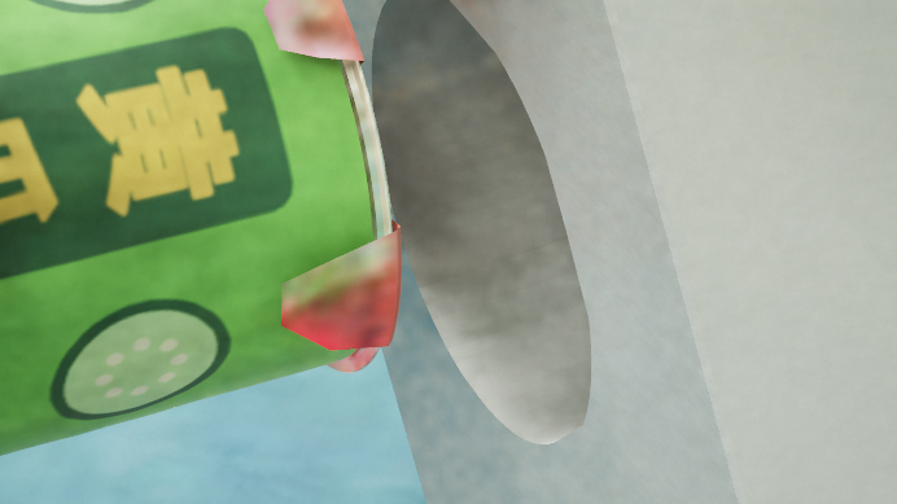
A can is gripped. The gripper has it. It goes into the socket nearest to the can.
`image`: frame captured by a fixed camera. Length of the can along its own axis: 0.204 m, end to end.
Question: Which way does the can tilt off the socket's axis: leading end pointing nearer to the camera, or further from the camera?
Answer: Further

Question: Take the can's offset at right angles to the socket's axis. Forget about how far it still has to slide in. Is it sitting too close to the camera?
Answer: Yes

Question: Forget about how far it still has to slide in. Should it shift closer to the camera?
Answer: No

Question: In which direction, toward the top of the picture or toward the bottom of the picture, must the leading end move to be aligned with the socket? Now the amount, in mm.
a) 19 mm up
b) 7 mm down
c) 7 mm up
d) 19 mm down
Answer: d

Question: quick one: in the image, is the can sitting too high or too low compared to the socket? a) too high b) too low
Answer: a

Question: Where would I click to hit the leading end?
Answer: (298, 136)

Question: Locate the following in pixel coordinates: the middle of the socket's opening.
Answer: (473, 219)

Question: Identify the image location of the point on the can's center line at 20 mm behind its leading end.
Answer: (163, 169)

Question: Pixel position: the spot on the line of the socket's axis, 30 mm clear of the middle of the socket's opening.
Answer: (281, 281)

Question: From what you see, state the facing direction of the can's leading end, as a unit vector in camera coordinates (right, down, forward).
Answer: [0.89, -0.24, 0.39]

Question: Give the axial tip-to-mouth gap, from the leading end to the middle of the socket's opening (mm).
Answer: 22

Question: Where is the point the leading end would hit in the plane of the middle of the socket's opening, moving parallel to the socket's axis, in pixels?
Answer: (439, 94)

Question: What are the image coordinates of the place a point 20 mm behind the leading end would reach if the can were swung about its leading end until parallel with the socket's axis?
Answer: (163, 177)
